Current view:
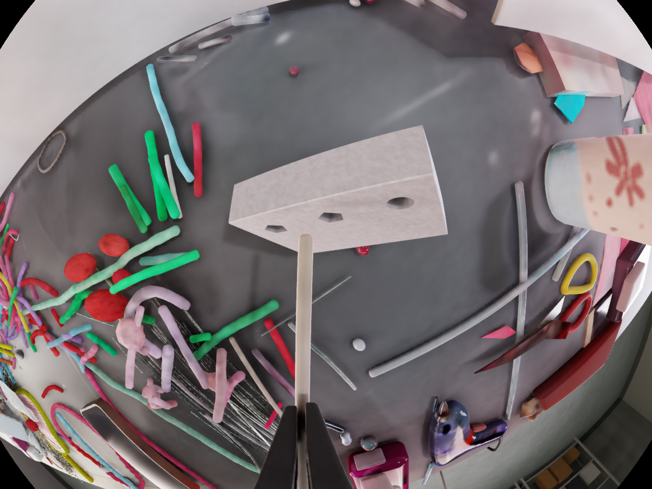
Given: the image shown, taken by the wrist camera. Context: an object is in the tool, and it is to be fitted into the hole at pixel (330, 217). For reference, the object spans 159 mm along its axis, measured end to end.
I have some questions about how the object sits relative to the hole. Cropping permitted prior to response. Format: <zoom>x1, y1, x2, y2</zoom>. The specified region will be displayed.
<zoom>220, 150, 390, 320</zoom>
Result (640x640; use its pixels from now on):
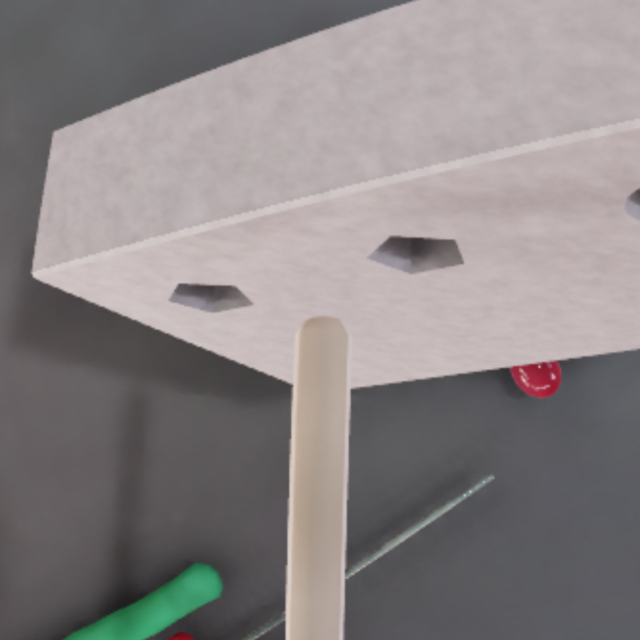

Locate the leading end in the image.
x=323, y=315

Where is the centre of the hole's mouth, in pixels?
x=415, y=253

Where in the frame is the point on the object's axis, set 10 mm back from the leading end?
x=318, y=439

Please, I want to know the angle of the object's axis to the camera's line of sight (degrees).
80

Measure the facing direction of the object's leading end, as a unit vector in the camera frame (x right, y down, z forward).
[0.03, -0.99, 0.13]

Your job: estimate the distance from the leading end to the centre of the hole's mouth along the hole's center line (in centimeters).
0.9

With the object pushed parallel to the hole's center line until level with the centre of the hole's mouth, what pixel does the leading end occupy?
x=326, y=218

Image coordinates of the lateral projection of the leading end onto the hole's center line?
x=414, y=344

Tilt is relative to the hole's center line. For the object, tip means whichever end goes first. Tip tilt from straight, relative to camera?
9° toward the camera.

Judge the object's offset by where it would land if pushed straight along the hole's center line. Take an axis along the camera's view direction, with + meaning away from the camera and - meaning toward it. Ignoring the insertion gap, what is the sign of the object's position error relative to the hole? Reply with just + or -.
-

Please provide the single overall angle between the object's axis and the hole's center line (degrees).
9

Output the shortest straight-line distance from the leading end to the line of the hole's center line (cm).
1.1
